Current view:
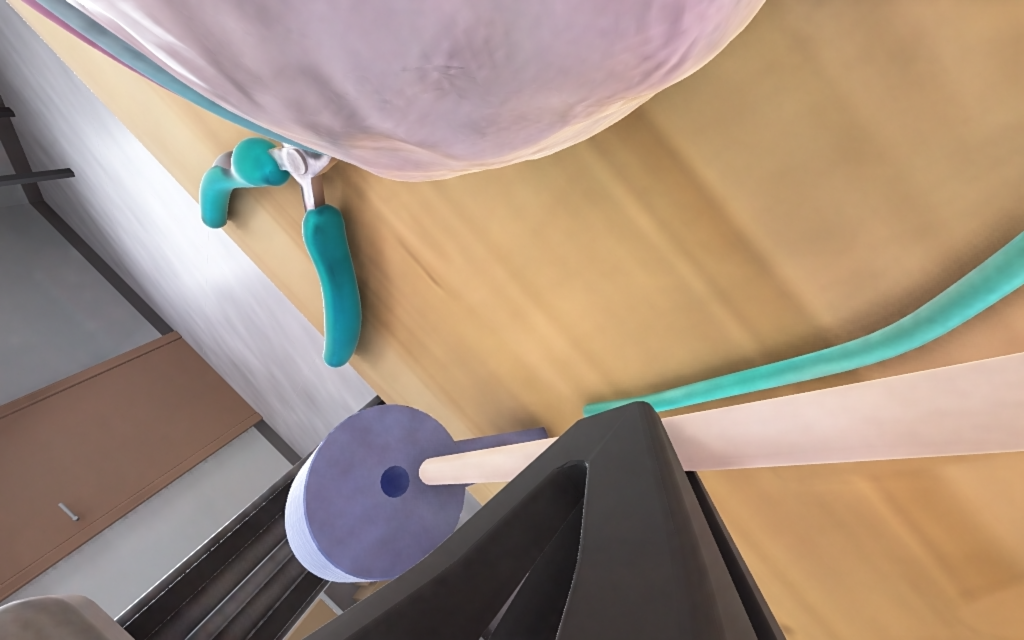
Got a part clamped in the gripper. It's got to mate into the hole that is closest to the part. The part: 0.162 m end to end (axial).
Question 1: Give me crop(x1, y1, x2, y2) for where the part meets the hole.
crop(380, 410, 500, 530)
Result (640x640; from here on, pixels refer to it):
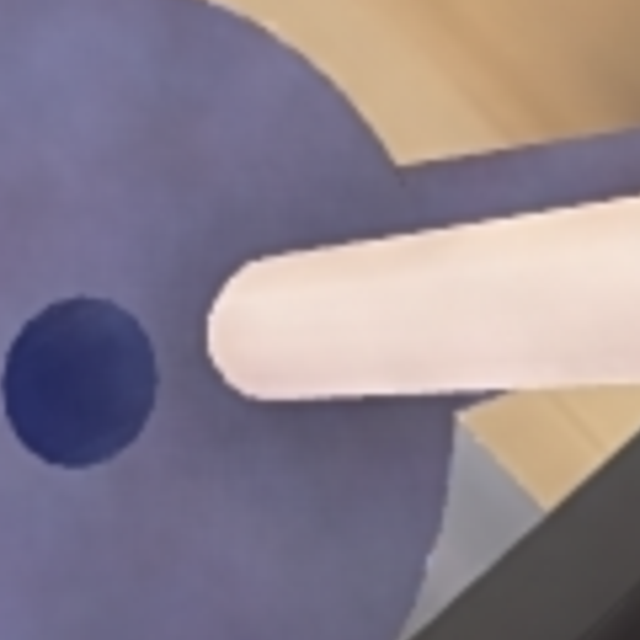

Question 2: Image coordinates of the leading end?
x=247, y=330

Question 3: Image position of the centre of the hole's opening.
x=81, y=380

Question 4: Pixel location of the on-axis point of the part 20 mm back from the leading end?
x=412, y=309

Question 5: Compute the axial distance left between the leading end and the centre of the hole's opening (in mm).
9.8

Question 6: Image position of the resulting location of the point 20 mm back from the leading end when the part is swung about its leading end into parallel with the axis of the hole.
x=399, y=247

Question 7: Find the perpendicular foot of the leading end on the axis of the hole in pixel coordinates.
x=139, y=346

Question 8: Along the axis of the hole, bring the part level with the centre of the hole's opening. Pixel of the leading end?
x=185, y=363

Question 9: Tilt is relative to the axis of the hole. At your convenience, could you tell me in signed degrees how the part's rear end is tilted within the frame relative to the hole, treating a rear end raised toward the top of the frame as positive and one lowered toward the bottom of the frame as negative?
-8.7°

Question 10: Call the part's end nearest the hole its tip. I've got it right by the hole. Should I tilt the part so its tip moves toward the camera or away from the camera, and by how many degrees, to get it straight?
Tip toward the camera, 2.1°

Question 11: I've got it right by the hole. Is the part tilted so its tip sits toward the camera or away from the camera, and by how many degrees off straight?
Tip away from the camera, 2.1°

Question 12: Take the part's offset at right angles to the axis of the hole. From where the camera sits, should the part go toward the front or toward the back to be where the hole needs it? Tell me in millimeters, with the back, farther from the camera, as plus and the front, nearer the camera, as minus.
-6.3 mm

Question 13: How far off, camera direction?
6.3 mm too far from the camera.
